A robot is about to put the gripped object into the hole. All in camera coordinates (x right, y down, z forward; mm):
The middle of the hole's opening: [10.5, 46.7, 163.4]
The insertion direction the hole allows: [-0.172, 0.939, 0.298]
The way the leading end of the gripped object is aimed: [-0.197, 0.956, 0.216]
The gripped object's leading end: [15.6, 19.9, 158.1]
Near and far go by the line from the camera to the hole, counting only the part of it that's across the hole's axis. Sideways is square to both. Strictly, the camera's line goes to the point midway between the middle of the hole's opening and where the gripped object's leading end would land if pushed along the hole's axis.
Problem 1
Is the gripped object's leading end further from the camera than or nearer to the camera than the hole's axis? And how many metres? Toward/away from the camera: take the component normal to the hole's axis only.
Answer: 0.0030 m further
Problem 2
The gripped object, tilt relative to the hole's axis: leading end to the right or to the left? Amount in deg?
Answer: 1° left
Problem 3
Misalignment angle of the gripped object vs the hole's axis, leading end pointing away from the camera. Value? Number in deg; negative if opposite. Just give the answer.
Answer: -5
